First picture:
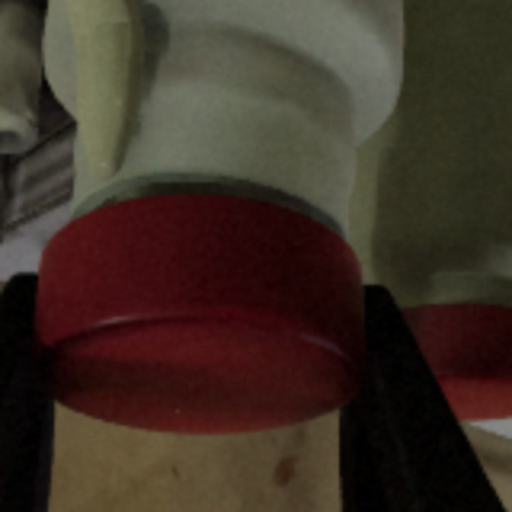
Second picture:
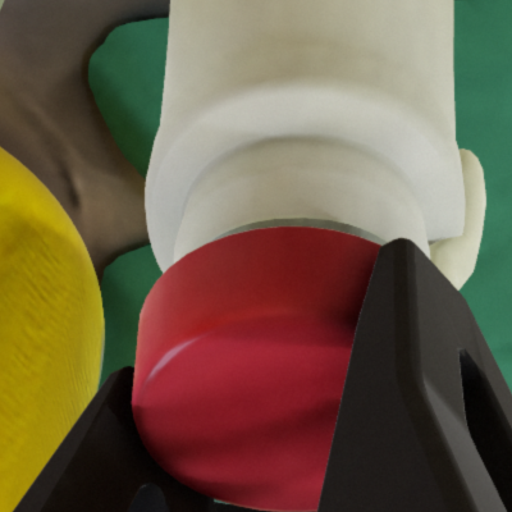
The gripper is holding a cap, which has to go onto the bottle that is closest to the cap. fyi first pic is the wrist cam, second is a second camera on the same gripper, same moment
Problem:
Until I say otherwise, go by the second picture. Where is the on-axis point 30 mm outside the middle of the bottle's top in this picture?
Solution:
(297, 498)
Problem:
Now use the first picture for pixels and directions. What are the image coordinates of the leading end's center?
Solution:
(202, 283)
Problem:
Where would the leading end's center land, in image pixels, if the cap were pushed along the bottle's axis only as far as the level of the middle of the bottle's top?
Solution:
(205, 248)
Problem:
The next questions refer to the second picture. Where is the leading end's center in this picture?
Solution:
(294, 338)
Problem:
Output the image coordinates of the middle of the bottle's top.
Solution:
(305, 323)
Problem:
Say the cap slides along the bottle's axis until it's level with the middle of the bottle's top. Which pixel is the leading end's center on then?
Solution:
(295, 314)
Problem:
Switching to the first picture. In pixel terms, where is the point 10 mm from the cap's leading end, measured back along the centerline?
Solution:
(200, 360)
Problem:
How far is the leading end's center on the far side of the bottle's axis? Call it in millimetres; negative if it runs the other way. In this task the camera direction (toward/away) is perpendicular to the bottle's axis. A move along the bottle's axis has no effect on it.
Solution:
2
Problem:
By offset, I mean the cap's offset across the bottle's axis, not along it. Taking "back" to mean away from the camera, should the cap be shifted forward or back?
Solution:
forward
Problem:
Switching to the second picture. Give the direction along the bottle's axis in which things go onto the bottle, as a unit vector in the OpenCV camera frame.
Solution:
[0.01, -0.65, 0.76]
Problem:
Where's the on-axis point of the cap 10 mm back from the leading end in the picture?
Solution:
(293, 400)
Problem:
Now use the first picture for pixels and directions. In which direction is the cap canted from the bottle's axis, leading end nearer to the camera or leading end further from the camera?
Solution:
Further
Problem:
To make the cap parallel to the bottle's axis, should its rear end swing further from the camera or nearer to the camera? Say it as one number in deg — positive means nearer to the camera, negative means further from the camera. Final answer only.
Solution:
-7
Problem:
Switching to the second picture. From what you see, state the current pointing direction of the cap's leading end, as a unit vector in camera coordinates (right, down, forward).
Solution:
[-0.01, -0.74, 0.68]
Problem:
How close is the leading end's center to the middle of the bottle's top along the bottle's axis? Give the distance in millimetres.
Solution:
5 mm
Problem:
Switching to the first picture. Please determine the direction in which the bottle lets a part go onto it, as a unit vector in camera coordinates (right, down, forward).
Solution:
[0.06, -0.96, 0.29]
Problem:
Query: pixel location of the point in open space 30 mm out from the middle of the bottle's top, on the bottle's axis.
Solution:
(182, 494)
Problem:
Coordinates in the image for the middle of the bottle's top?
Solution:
(204, 242)
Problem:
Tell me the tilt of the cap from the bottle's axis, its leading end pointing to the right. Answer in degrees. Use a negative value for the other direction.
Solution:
-3
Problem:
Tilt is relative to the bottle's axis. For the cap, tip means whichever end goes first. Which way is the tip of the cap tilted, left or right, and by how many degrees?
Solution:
Left, 3 degrees
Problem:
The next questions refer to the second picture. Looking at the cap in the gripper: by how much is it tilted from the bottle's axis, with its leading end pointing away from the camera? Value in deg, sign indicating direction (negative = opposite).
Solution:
-7
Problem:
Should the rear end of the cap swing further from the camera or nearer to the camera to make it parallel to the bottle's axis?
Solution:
Nearer
